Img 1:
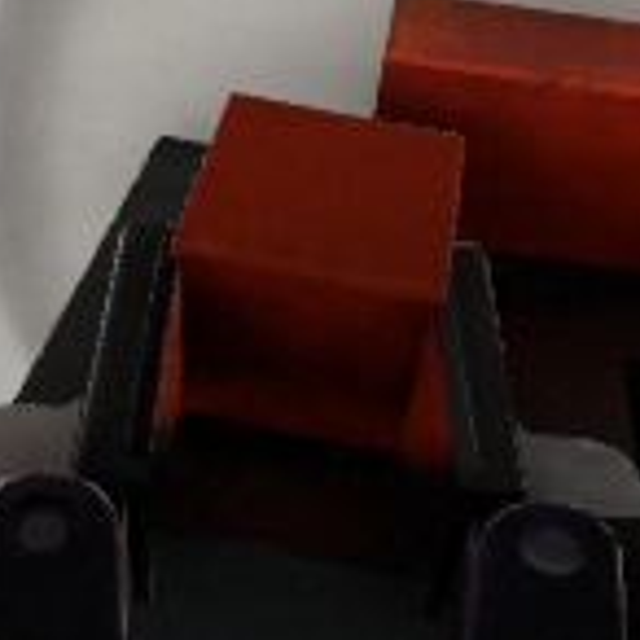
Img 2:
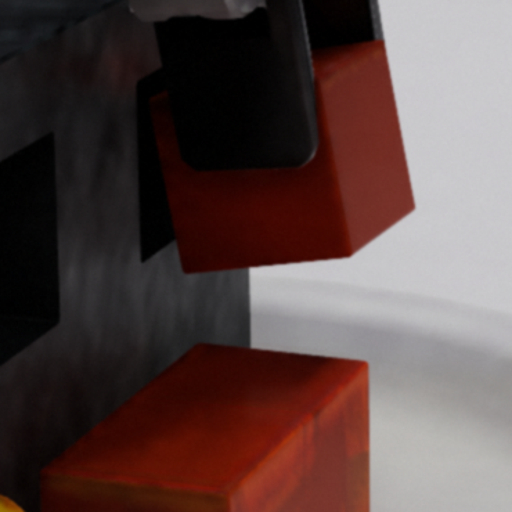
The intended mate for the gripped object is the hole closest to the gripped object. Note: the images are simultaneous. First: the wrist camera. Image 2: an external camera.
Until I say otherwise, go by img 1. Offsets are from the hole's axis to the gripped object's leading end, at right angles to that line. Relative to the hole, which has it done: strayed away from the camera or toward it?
away

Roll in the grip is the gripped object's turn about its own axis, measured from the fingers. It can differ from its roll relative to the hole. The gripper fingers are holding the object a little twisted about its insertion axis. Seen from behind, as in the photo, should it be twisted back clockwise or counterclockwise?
Counterclockwise

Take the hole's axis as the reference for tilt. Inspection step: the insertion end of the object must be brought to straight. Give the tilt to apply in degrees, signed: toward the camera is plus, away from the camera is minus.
11°

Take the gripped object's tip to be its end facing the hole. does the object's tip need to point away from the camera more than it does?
no

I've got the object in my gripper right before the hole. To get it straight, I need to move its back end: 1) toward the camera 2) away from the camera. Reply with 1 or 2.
2

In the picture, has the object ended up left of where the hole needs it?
No

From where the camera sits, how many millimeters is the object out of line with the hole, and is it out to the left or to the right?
2 mm, to the right

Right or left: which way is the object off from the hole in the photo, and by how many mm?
Right, 2 mm
